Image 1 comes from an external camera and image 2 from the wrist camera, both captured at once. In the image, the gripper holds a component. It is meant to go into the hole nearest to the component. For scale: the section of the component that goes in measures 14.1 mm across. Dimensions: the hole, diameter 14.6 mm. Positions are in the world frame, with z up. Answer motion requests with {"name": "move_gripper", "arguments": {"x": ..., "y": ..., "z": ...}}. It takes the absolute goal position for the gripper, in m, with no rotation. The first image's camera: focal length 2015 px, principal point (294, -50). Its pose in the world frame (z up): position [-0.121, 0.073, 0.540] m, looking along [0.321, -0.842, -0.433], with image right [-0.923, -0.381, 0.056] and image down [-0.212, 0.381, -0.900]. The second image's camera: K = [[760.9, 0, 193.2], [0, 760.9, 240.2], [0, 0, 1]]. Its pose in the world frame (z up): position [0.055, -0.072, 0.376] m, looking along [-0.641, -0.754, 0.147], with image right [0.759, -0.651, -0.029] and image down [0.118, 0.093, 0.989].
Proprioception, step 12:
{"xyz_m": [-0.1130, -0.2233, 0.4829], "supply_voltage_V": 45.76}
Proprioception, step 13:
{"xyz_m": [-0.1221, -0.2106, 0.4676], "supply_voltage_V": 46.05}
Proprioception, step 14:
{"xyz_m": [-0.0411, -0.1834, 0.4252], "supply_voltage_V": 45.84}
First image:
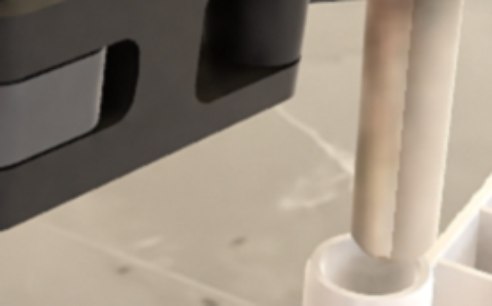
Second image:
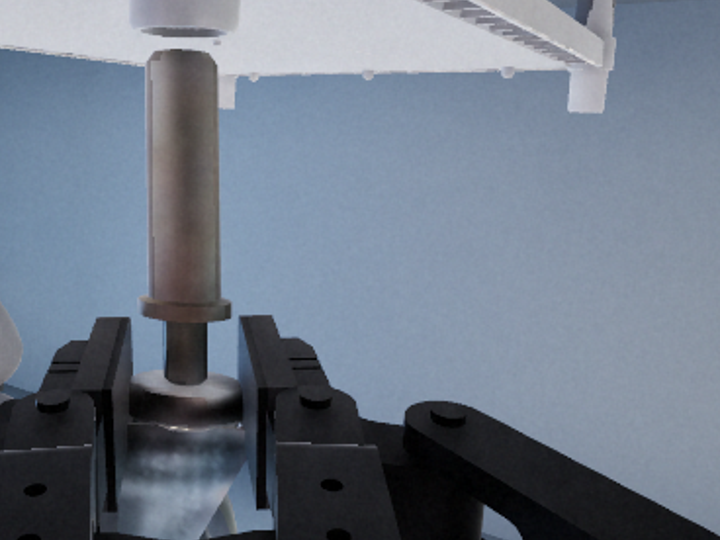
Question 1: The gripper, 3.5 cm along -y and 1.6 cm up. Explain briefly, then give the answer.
Now at [-0.0411, -0.1834, 0.4252]
Move by [0.0000, -0.0350, 0.0160]
x: -0.0411 + 0.0000 = -0.0411
y: -0.1834 - 0.0350 = -0.2184
z: 0.4252 + 0.0160 = 0.4412
So: {"name": "move_gripper", "arguments": {"x": -0.0411, "y": -0.2184, "z": 0.4412}}
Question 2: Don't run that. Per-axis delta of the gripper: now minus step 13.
[0.0810, 0.0272, -0.0424]
